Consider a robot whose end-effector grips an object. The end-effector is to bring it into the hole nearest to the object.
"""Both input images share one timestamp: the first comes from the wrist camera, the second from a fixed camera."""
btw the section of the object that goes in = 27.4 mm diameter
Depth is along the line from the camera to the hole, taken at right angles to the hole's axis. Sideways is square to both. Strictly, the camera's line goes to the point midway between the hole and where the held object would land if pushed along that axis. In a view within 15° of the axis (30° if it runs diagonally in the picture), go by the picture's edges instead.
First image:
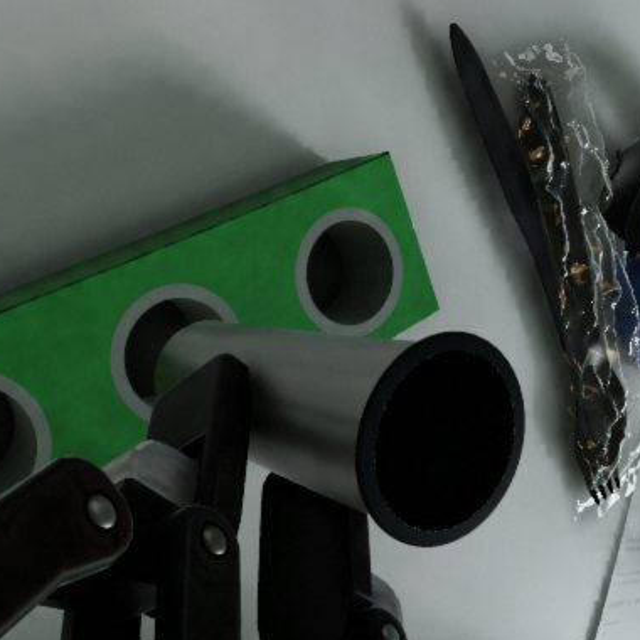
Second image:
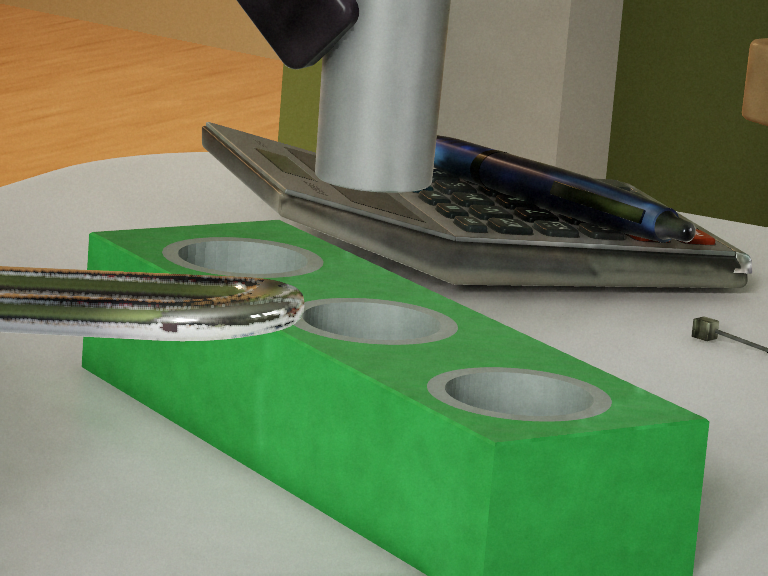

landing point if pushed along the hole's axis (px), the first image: (156, 360)
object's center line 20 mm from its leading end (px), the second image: (380, 93)
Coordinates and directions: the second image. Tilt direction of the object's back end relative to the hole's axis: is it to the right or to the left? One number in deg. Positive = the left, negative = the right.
0
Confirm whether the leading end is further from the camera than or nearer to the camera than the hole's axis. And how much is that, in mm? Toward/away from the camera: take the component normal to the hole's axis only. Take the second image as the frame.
6.4 mm further
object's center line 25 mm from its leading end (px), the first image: (260, 392)
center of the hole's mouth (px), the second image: (371, 320)
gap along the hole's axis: 31.4 mm
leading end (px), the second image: (373, 179)
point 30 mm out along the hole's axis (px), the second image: (382, 192)
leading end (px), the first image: (207, 377)
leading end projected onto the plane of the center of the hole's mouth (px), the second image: (362, 312)
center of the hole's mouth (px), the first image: (180, 356)
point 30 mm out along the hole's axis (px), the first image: (230, 370)
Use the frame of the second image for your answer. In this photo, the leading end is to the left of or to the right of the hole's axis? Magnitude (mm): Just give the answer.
2.2 mm left
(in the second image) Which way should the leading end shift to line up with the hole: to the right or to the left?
right
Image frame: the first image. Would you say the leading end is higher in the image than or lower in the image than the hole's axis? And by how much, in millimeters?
3.0 mm lower
